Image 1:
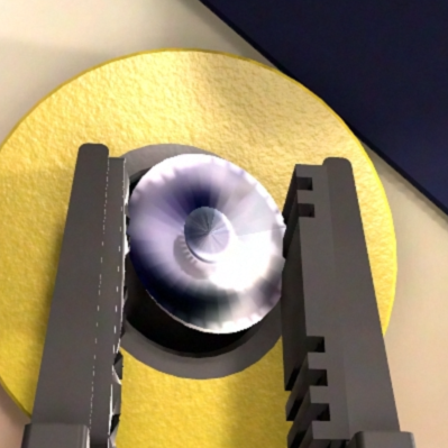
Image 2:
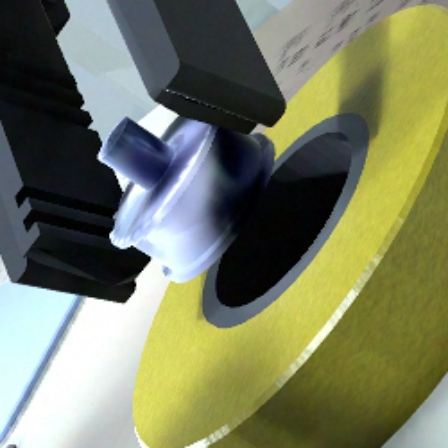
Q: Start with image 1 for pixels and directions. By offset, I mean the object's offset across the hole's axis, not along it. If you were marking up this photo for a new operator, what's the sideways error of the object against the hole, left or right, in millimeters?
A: Right, 3 mm
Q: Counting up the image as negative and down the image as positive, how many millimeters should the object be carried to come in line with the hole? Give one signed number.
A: +1 mm
